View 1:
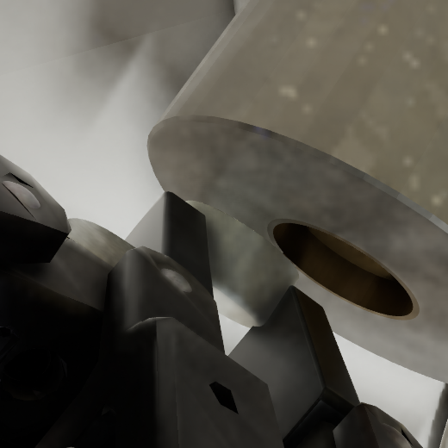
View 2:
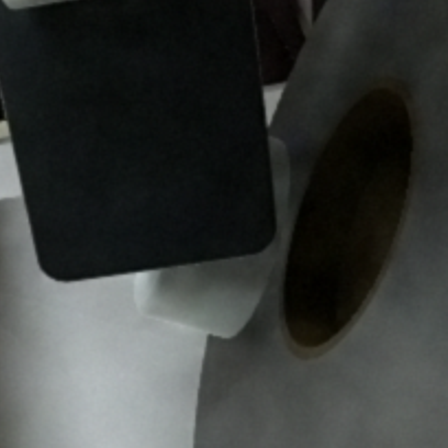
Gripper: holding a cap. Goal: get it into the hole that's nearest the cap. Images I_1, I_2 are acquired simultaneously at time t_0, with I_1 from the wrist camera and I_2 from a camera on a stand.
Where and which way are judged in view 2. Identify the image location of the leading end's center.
(251, 238)
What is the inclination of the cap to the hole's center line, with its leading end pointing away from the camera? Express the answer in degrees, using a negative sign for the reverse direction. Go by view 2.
-1
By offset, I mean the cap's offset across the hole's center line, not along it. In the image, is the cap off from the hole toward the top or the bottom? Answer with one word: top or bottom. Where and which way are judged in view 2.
bottom
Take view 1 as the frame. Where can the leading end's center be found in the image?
(241, 241)
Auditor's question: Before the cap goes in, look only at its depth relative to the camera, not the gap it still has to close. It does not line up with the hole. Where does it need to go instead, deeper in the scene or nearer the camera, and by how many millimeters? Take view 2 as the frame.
Nearer the camera, 15.9 mm
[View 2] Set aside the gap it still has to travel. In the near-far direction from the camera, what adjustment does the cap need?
Move it nearer the camera.
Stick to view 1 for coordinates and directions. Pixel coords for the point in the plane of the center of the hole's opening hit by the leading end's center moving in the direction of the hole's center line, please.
(251, 226)
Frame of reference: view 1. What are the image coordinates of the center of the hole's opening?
(341, 270)
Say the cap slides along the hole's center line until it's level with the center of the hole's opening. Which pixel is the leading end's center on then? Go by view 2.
(275, 246)
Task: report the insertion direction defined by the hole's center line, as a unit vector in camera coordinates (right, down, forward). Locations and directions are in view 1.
[0.51, -0.79, 0.36]
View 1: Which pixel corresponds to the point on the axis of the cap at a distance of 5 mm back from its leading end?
(223, 267)
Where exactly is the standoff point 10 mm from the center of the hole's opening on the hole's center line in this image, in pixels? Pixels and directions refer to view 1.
(308, 325)
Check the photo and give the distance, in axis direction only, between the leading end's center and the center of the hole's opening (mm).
3.0
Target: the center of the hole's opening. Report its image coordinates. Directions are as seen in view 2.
(342, 216)
